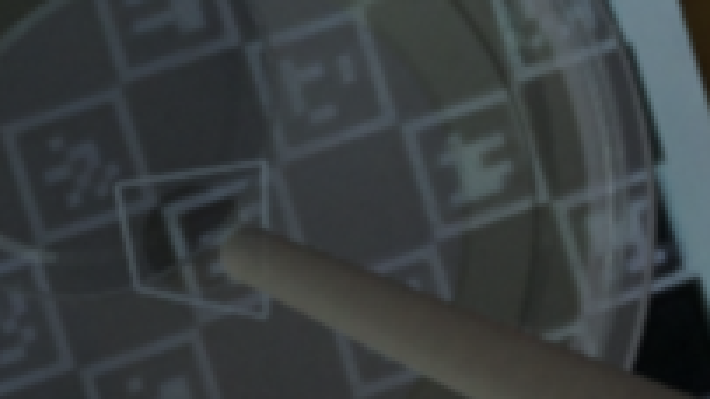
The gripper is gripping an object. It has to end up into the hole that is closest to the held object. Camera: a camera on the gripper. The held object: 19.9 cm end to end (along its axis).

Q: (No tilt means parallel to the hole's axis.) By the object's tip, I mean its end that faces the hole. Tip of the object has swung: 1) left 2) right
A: 1
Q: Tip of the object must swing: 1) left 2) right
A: 2
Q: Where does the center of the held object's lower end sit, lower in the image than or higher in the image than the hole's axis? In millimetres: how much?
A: 1.3 mm lower
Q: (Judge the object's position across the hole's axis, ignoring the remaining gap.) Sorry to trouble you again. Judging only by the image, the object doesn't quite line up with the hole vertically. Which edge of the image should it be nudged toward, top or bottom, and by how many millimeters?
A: Top, 1.3 mm
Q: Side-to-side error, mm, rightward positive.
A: 3.5 mm
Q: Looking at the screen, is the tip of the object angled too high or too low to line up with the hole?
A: Too low
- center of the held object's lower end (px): (249,253)
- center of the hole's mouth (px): (211,237)
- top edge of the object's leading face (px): (248,224)
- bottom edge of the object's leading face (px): (249,283)
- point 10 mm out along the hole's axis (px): (225,254)
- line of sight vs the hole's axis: 13°
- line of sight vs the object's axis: 14°
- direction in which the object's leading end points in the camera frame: [-0.23, 0.01, 0.97]
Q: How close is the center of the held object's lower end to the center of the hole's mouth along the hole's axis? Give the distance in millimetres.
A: Can't tell exactly when looking along the axis: roughly 0 to 19 mm. A side view would settle it.
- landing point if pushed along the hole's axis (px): (245,249)
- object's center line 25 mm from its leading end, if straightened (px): (291,302)
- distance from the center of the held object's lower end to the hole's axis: 3.7 mm
